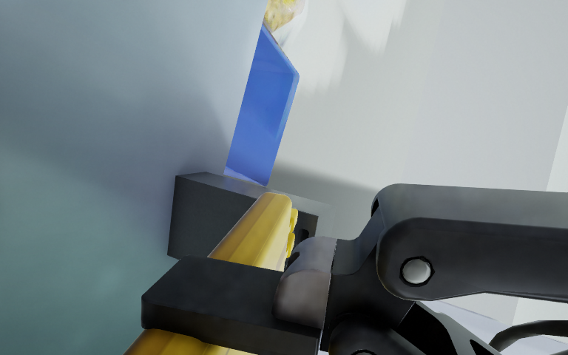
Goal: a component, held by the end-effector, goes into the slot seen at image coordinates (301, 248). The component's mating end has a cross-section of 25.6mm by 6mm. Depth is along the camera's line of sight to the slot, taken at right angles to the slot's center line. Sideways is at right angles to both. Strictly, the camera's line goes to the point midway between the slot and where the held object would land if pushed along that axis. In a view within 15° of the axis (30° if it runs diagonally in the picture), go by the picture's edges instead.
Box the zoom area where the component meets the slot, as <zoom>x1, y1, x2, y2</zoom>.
<zoom>200, 130, 380, 310</zoom>
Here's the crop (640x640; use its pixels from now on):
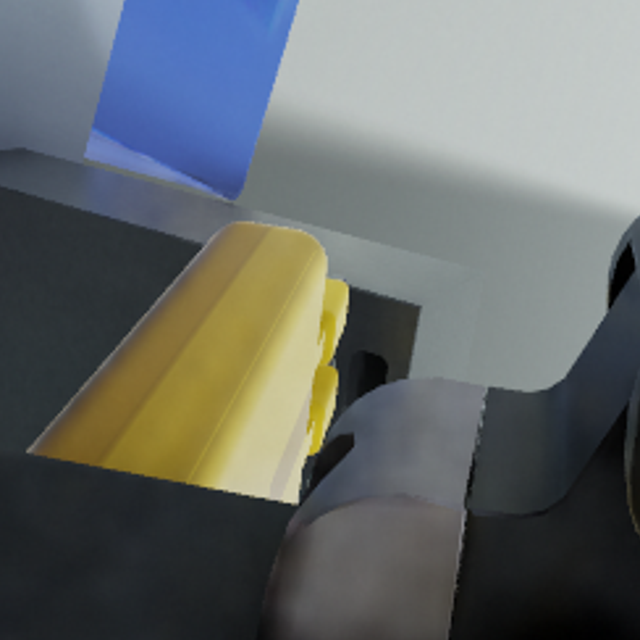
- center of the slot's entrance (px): (359, 420)
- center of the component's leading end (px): (332, 333)
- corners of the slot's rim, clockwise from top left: (352, 347), (389, 358), (365, 492), (329, 479)
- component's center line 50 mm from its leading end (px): (284, 448)
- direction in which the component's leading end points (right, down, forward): [0.17, -0.21, 0.96]
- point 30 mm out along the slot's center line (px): (290, 466)
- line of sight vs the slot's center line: 28°
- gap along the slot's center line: 11.5 mm
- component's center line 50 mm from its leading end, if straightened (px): (194, 403)
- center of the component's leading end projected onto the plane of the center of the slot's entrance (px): (357, 320)
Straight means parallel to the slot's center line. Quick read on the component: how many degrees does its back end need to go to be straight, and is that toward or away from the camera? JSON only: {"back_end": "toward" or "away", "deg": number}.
{"back_end": "away", "deg": 10}
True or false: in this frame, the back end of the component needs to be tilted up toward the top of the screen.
True
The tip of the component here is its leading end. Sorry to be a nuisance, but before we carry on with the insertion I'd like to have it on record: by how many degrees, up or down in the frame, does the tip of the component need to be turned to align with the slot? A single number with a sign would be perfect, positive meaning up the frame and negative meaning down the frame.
-14°
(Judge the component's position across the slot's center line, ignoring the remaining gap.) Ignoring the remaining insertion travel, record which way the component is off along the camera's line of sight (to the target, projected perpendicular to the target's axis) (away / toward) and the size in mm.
Toward, 10.4 mm
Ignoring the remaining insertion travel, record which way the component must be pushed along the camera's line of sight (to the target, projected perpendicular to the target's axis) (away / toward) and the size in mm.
Away, 10.4 mm
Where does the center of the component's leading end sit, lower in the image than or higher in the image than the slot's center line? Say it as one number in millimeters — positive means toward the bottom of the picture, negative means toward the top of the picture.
-16.4
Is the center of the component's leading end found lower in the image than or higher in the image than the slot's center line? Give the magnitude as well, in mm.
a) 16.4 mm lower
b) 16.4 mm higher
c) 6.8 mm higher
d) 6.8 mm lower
b
